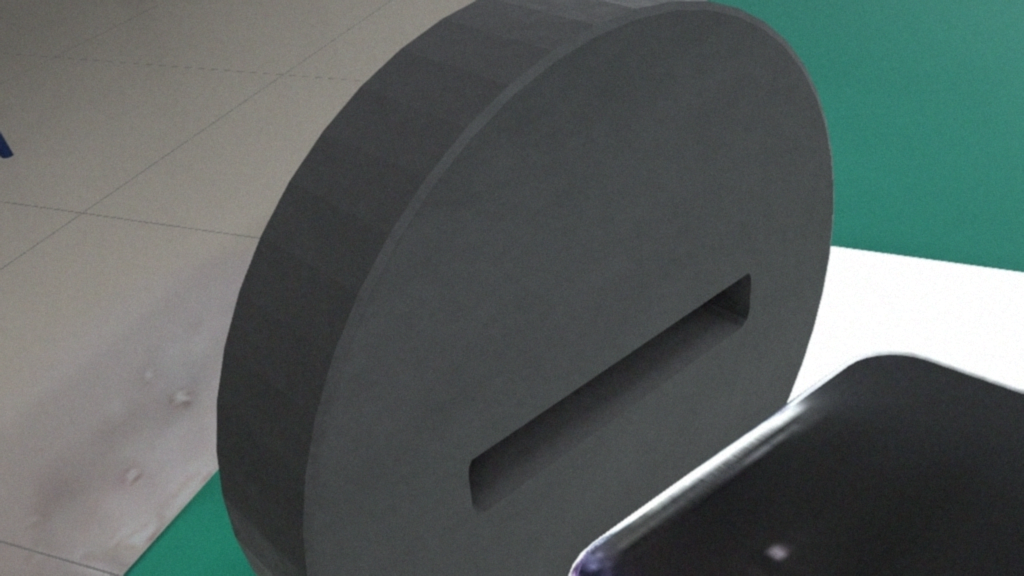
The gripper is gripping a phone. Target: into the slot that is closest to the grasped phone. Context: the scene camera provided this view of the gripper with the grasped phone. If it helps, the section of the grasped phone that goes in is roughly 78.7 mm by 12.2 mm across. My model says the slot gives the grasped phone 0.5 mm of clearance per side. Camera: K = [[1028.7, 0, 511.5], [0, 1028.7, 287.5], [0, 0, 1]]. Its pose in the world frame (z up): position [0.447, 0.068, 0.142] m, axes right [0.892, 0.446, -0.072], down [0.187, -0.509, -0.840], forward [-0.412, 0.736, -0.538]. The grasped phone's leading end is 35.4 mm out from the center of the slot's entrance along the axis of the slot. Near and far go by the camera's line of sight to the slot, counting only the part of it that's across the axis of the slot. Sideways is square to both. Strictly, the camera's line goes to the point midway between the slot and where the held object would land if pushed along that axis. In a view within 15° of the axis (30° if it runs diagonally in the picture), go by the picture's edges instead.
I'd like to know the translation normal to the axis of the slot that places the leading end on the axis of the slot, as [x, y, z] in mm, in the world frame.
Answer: [5.5, 14.9, -10.5]
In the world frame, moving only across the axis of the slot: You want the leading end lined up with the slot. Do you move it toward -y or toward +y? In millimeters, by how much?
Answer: 14.9 mm +y
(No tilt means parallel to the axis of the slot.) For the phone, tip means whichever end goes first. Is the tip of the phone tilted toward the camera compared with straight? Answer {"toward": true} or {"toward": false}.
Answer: {"toward": false}
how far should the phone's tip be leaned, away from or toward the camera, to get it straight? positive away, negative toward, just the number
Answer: -7.7°
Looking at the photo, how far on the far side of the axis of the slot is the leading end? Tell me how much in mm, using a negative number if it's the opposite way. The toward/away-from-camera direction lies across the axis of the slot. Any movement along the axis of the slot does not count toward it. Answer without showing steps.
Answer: -18.4
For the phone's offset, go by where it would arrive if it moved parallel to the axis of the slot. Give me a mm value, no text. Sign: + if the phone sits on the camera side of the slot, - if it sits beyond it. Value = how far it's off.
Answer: 18.4
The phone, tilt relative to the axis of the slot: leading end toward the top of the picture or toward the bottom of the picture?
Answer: down
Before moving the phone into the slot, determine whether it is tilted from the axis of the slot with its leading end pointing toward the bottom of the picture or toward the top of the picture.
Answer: down
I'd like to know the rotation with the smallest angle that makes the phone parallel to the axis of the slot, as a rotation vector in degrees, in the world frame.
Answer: [3, 7, 3]
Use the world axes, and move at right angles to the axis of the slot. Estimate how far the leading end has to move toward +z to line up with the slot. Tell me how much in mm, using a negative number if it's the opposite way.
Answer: -10.5
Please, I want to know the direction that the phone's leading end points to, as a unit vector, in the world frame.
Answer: [-0.91, 0.40, -0.13]
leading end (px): (727, 471)
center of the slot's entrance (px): (625, 383)
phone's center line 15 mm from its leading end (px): (807, 512)
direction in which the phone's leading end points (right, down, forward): [-0.62, -0.27, 0.74]
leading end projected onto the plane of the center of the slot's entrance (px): (565, 378)
